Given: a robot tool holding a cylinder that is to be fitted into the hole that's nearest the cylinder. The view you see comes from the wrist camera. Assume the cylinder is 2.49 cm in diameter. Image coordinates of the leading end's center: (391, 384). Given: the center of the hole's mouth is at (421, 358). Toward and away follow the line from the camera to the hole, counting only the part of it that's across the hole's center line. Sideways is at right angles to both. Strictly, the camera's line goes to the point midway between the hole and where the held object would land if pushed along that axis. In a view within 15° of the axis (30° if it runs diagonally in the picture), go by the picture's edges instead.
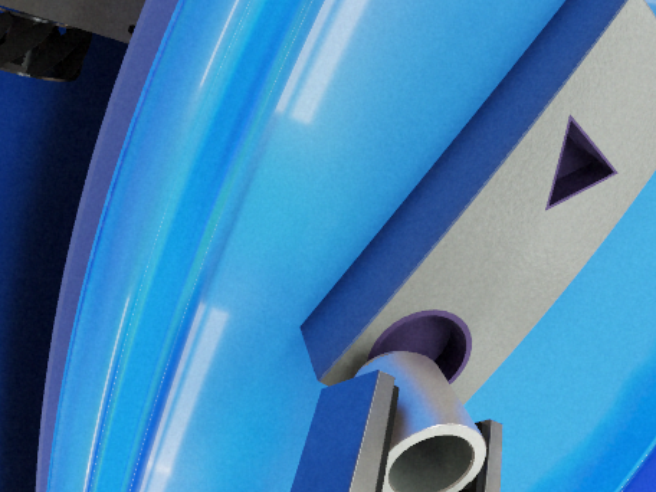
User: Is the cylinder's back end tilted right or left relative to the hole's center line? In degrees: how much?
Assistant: Left, 1°
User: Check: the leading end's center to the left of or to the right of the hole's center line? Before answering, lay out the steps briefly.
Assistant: Leading end at (391, 384), hole at (421, 358)
Gap along the axis ≈ 3.8 mm
Pushed straight in, it lands at (386, 375)
Its miss has a component of 38.3 px left
Scale that way ≈ 3.85 px/mm
Offset = 38.3 / 3.85 = 9.9 mm
=> Left
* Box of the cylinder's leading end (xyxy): [351, 350, 430, 416]
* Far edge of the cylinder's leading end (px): (407, 410)
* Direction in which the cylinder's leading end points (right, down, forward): [-0.25, -0.29, 0.92]
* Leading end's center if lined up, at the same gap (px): (426, 366)
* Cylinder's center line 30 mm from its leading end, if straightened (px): (436, 467)
